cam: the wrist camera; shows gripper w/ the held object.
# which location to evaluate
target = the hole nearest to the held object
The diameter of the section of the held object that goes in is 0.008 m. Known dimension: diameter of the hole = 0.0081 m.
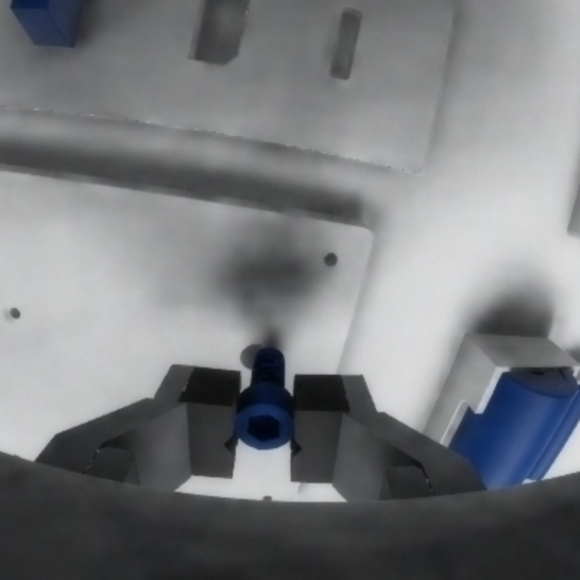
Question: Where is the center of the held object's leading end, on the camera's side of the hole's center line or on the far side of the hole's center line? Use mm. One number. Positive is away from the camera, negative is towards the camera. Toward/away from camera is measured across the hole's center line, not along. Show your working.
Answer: Leading end at [269, 360], hole at [255, 357]
Gap along the axis ≈ 2.8 mm
Pushed straight in, it lands at [268, 354]
Its miss has a component of 1.9 px towards the camera
Scale that way ≈ 3.13 px/mm
Offset = 1.9 / 3.13 = 0.6 mm
Answer: -0.6

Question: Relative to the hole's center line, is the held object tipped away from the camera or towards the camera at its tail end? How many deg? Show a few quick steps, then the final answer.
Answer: Leading end at [269, 360]
20 mm back along its center line: [266, 404]
If it were straight, that would be at [277, 409]
The difference has a component of 5.3 px towards the camera
At about 3.43 px/mm, that's 5.3 / 3.43 = 1.5 mm
Its tail end leans asin(1.5 / 20) = 4° that way, so its leading end points away from the camera
Answer: towards, 4°

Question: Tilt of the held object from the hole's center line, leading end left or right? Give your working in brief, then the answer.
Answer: Leading end at [269, 360]
20 mm back along its center line: [266, 404]
If it were straight, that would be at [277, 409]
The difference has a component of 10.3 px left
At about 4.6 px/mm, that's 10.3 / 4.6 = 2.2 mm
Its tail end leans asin(2.2 / 20) = 6° that way, so its leading end points right
Answer: right

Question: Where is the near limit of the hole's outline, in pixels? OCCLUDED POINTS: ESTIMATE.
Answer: [254, 344]

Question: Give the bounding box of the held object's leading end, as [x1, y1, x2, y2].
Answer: [253, 346, 285, 373]

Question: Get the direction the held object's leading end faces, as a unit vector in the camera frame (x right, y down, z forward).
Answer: [0.00, -0.23, 0.97]

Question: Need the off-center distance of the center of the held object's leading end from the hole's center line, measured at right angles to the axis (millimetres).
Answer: 3.5 mm
